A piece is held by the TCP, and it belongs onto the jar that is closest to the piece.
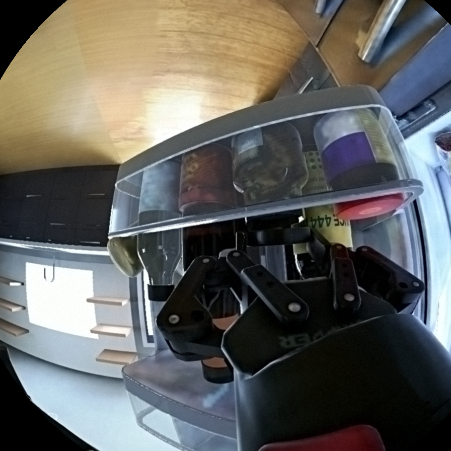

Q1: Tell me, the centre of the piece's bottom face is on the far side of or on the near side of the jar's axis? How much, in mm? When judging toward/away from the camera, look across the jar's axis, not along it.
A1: Can't tell exactly from this view: somewhere between 4.0 mm to the near side and 14.0 mm to the far side. A closer look or another angle would help.
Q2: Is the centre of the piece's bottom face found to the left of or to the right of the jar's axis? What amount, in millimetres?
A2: 0.1 mm left
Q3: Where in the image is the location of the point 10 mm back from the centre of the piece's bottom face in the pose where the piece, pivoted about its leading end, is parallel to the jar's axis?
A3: (277, 241)
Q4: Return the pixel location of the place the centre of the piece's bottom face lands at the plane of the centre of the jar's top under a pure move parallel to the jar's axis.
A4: (275, 222)
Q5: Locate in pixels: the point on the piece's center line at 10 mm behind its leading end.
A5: (276, 242)
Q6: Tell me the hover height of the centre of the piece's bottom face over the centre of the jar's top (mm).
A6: 6.8
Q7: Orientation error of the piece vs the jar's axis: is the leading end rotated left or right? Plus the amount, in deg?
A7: 1° right
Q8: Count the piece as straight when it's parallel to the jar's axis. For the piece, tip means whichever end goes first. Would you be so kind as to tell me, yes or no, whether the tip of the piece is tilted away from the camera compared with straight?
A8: No
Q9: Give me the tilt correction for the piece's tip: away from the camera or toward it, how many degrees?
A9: Away from the camera, 8°
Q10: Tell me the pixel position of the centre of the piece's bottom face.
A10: (276, 230)
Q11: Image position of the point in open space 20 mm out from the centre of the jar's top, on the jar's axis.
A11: (277, 245)
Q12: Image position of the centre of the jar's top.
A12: (275, 222)
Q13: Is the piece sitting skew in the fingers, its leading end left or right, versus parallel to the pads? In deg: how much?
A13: 1° left
